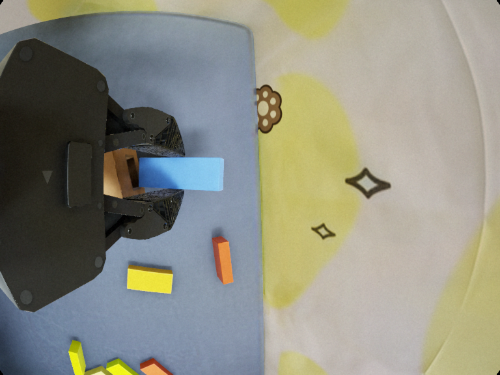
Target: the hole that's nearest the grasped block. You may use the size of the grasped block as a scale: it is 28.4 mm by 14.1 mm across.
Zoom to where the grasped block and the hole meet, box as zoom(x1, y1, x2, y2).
zoom(110, 90, 240, 220)
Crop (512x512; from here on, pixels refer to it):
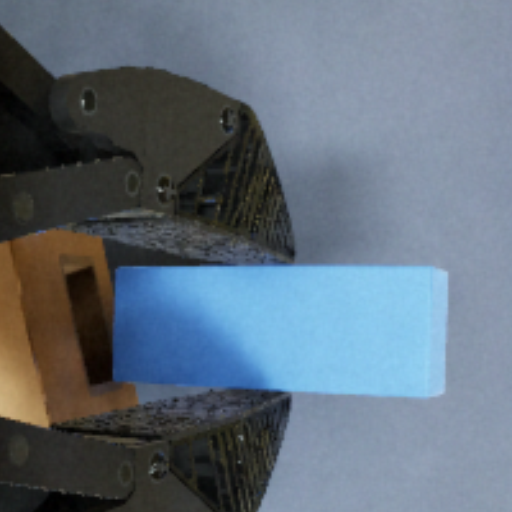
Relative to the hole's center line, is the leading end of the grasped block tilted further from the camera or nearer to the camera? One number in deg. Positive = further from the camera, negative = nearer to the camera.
12
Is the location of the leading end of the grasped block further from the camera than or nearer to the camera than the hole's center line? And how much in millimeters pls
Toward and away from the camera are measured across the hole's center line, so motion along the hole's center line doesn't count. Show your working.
Leading end at (128, 325), hole at (90, 323)
Gap along the axis ≈ 6.3 mm
Pushed straight in, it lands at (108, 331)
Its miss has a component of 15.3 px further from the camera
Scale that way ≈ 1.78 px/mm
Offset = 15.3 / 1.78 = 8.6 mm
Answer: Further, 8.6 mm
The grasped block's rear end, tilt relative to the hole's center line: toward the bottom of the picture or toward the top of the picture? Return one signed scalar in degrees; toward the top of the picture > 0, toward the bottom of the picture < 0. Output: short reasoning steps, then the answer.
Leading end at (128, 325)
50 mm back along its center line: (301, 328)
If it were straight, that would be at (308, 275)
The difference has a component of 48.1 px toward the bottom of the picture
At about 4.21 px/mm, that's 48.1 / 4.21 = 11.4 mm
Its rear end leans asin(11.4 / 50) = 13° that way, so its leading end points toward the top of the picture
Answer: -13
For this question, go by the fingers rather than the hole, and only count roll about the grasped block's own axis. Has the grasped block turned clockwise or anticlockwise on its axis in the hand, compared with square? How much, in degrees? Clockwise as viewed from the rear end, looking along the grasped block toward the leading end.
Clockwise, 1°
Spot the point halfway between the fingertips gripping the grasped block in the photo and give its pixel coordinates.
(276, 327)
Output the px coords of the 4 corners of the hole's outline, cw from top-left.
(62, 264), (92, 265), (118, 379), (90, 386)
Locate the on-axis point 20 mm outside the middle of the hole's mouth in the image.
(158, 303)
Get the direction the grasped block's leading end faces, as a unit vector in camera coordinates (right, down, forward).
[-0.99, -0.04, 0.13]
